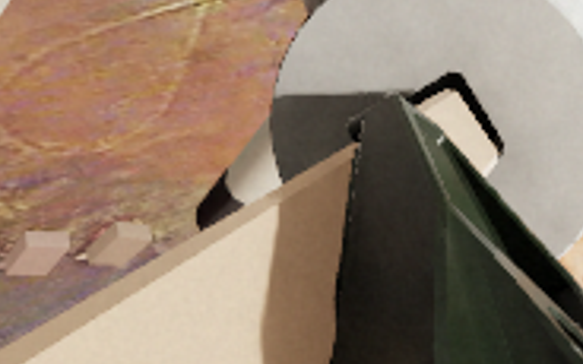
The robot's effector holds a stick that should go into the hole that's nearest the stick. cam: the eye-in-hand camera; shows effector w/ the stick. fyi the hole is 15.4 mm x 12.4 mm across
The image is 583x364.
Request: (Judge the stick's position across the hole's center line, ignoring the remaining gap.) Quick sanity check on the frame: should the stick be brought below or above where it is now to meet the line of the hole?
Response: Above

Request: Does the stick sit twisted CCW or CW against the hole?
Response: It sits twisted 4.0° CCW.

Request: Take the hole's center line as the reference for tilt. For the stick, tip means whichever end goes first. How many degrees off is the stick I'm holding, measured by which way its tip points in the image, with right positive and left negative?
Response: 2.4°

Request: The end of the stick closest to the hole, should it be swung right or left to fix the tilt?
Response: It should be swung left.

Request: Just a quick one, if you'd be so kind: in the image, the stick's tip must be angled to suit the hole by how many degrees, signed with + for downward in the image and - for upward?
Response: -2.3°
